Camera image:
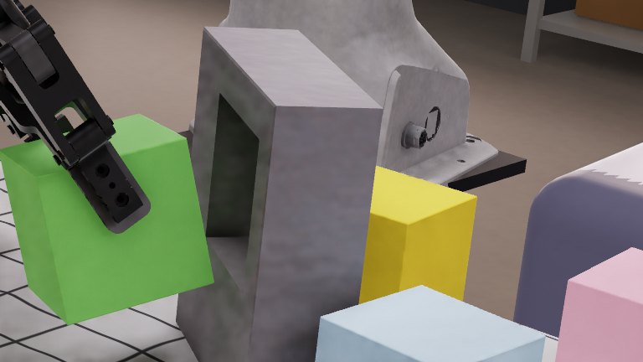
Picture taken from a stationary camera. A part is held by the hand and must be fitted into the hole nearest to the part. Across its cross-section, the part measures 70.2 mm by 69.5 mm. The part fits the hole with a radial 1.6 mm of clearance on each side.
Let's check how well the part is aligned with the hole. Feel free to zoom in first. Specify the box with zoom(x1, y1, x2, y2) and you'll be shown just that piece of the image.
zoom(0, 22, 340, 362)
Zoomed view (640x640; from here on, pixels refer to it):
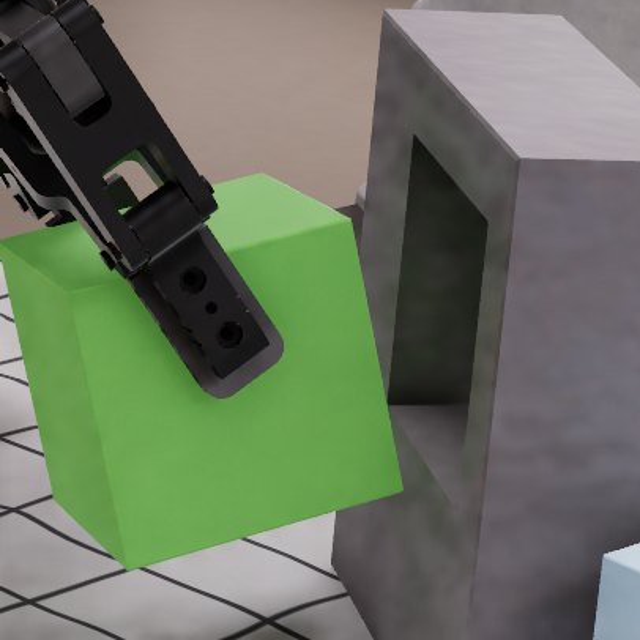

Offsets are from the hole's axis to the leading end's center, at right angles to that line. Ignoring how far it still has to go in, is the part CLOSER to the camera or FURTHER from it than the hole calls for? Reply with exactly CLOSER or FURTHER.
FURTHER

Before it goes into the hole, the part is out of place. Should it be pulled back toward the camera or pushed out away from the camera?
Pulled back

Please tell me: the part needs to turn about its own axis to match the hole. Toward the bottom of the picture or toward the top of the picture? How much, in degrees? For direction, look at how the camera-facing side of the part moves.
Down, 7 degrees

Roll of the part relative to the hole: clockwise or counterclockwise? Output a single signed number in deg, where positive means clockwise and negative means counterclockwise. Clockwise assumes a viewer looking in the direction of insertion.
-7

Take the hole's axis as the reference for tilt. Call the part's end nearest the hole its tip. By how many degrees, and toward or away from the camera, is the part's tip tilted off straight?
2 degrees, away from the camera.

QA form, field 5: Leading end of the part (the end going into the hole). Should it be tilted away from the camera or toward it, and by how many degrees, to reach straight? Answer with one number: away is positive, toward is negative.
-2°

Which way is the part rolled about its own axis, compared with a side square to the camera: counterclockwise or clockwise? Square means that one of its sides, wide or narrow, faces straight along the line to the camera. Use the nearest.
Clockwise

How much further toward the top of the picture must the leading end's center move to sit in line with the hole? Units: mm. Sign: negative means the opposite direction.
3

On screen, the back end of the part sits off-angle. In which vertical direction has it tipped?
Down

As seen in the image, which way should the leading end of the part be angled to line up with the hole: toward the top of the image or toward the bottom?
bottom

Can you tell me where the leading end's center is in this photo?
(332, 327)

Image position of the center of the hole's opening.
(435, 318)

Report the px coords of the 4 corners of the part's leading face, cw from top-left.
(263, 171), (351, 217), (404, 492), (314, 428)

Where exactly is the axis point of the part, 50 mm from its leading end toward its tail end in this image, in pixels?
(140, 380)

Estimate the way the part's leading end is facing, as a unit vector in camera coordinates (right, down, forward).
[0.91, -0.25, 0.33]

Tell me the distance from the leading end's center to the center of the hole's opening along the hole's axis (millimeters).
21 mm

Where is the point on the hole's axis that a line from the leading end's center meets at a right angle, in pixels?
(352, 317)

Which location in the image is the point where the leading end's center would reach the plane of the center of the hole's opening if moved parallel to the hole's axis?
(413, 328)

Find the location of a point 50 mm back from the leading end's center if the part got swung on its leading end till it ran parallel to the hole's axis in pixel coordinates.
(132, 325)
